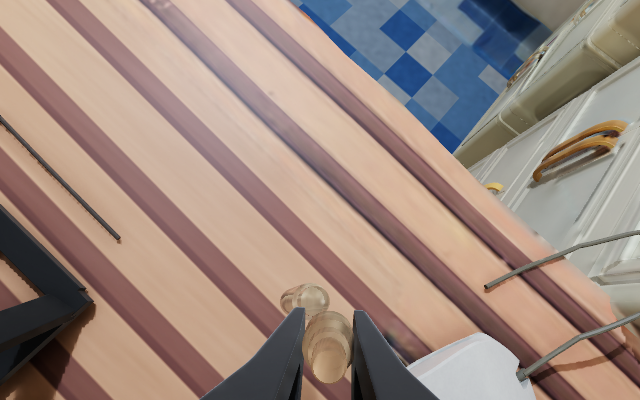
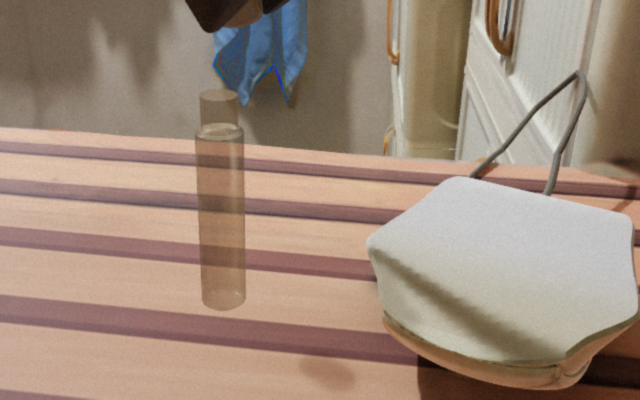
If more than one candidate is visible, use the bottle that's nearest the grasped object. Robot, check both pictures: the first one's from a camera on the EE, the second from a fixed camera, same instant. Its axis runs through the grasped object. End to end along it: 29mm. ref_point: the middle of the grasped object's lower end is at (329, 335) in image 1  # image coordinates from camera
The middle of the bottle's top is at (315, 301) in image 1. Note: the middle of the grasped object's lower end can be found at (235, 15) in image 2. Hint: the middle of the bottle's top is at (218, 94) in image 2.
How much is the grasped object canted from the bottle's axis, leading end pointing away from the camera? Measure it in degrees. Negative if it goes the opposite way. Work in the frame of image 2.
+13
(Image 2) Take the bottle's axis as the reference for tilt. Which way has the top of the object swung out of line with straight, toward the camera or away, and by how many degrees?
Toward the camera, 13°
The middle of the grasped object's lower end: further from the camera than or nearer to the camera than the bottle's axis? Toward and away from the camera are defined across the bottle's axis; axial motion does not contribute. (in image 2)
Nearer
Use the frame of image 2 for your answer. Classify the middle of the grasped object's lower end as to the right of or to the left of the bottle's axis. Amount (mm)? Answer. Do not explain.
5 mm right
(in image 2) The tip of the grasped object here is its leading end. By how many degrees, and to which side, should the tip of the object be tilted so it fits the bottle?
6° to the left
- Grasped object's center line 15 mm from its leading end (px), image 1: (328, 349)
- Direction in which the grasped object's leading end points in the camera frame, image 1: [0.03, 0.11, 0.99]
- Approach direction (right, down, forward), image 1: [-0.17, 0.25, 0.95]
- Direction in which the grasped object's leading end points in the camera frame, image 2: [0.04, 0.76, 0.65]
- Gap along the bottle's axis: 24 mm
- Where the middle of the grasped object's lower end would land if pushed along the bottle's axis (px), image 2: (237, 104)
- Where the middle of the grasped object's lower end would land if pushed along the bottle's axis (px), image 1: (315, 330)
